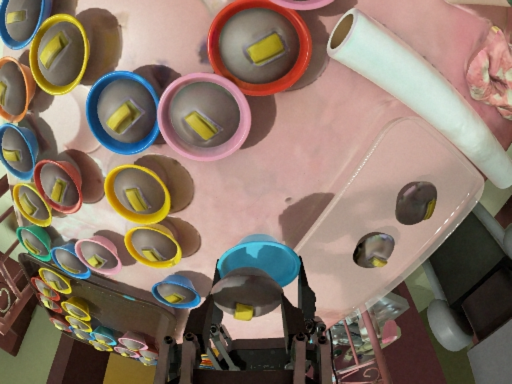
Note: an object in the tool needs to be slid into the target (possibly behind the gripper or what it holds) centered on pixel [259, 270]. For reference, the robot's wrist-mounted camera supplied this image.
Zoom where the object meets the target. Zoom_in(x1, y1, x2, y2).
zoom_in(170, 170, 350, 350)
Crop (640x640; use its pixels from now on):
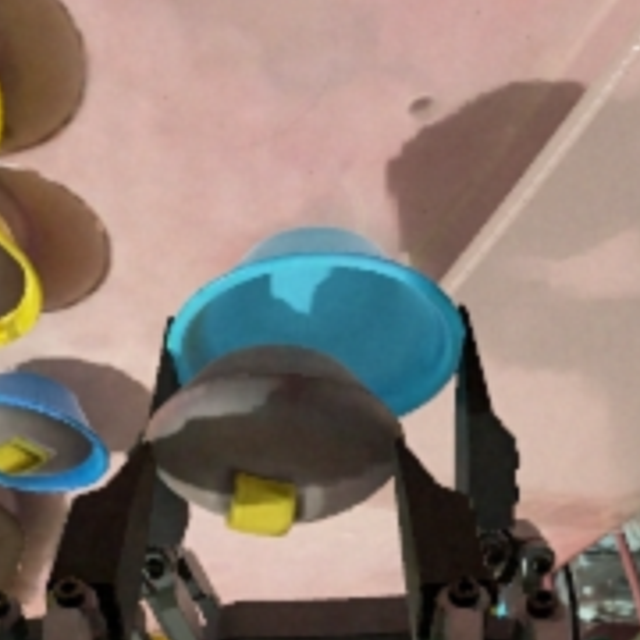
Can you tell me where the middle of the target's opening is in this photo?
(318, 358)
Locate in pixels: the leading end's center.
(277, 391)
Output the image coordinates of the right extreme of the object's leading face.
(361, 390)
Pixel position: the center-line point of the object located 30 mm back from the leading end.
(276, 493)
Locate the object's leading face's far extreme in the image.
(279, 436)
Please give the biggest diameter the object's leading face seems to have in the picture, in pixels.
165 px
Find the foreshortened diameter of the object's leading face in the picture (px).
96 px
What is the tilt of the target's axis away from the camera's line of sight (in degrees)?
53°
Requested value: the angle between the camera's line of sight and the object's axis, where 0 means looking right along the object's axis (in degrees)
54°
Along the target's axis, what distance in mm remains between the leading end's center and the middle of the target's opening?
7 mm
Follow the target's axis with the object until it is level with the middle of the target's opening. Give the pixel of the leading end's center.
(277, 368)
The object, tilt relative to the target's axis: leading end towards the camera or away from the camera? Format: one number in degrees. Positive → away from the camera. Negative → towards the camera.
1
